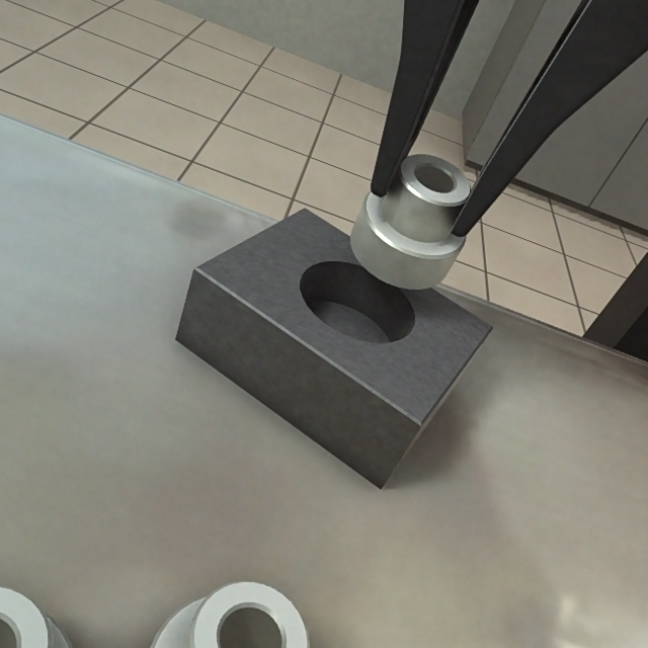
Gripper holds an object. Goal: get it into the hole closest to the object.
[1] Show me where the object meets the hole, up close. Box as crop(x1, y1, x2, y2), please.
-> crop(200, 120, 510, 430)
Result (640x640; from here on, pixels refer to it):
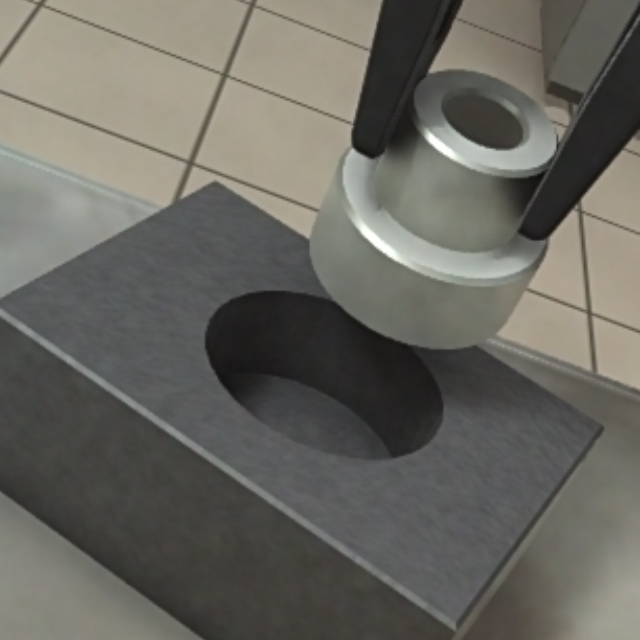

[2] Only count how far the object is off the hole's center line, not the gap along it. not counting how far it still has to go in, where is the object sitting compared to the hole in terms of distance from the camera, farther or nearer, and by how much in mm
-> farther, 12.7 mm

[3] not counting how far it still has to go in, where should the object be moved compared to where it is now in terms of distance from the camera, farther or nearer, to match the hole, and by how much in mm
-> nearer, 12.7 mm

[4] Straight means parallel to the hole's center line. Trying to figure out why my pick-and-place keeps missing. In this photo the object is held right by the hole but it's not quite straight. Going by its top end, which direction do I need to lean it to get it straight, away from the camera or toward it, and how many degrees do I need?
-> Away from the camera, 10°

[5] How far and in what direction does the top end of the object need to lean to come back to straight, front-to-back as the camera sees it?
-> 10° away from the camera
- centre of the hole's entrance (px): [326, 370]
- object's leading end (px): [412, 267]
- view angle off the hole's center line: 56 degrees
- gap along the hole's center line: 12.6 mm
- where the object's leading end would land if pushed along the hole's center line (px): [377, 338]
